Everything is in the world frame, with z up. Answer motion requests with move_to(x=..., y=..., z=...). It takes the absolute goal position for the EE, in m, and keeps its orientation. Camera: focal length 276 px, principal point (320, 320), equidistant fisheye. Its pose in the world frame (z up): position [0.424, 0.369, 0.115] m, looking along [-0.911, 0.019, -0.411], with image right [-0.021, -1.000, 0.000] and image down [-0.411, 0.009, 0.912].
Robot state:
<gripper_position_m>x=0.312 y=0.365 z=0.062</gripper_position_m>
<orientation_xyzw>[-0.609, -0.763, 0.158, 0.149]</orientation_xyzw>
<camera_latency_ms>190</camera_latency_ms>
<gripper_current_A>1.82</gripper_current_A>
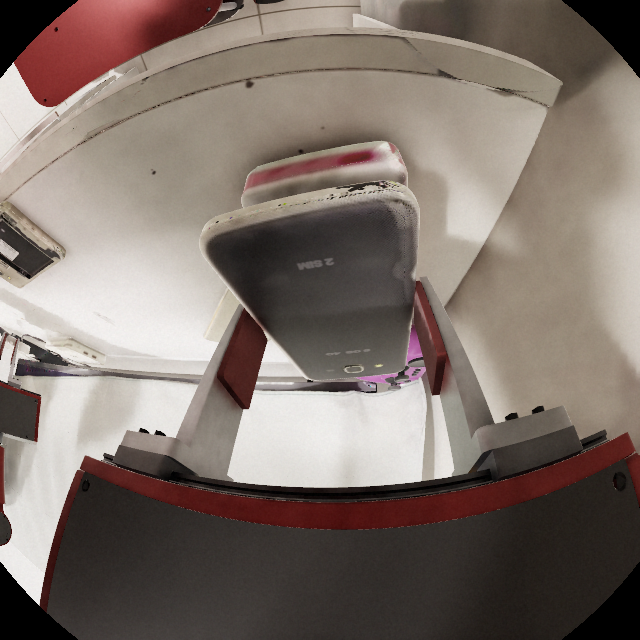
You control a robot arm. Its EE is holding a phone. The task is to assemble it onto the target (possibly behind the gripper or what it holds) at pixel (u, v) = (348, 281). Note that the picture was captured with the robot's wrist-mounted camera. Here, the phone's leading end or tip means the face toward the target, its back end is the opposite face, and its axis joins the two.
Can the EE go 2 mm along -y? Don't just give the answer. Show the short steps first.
Now at x=0.312 y=0.365 z=0.062
Move by x=0.000 y=-0.002 z=0.000
x: 0.312 + 0.000 = 0.312
y: 0.365 - 0.002 = 0.363
z: 0.062 + 0.000 = 0.062
=> move_to(x=0.312, y=0.363, z=0.062)
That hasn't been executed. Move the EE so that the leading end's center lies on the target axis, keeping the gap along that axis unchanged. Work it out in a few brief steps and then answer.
Now at x=0.312 y=0.365 z=0.062
Move by x=-0.018 y=-0.008 z=0.000
x: 0.312 - 0.018 = 0.294
y: 0.365 - 0.008 = 0.357
z: 0.062 + 0.000 = 0.062
=> move_to(x=0.294, y=0.357, z=0.062)
